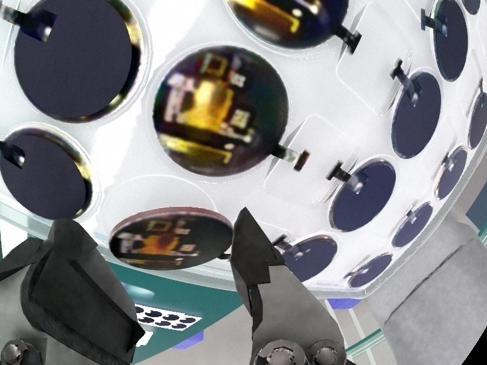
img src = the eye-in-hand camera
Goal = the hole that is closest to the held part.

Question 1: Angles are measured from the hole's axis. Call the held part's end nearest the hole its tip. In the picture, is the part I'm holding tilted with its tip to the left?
Yes

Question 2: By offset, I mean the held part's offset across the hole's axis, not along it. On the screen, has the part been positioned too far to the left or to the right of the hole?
It has been positioned too far to the right.

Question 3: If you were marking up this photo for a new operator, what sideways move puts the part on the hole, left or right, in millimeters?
Left, 5.0 mm

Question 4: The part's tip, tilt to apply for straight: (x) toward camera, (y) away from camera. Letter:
y

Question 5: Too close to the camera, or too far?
Too close.

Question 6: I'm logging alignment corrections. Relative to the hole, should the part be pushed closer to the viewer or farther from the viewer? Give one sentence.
It should be pushed farther from the viewer.

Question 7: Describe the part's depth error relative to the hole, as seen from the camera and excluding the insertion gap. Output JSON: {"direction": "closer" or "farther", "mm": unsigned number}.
{"direction": "closer", "mm": 4.0}
